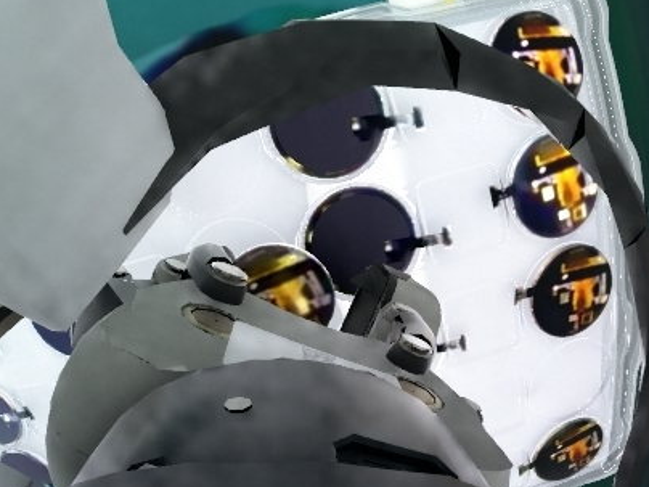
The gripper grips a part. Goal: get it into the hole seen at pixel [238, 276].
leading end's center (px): [277, 297]
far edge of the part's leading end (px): [259, 344]
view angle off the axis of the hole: 22.3 deg
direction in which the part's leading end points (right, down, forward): [0.11, -0.23, 0.97]
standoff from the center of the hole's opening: 9.3 mm
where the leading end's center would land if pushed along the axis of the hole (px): [279, 289]

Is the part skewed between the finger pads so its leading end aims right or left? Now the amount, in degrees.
Hard to tell from this view: somewhere between 8.0 deg left and 29.0 deg right. A closer look or another angle would help.

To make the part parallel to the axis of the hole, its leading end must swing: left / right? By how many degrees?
left, 1.1 deg

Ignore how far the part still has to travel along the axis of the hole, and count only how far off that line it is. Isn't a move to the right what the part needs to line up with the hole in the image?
No

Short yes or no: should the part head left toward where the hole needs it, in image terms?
Yes
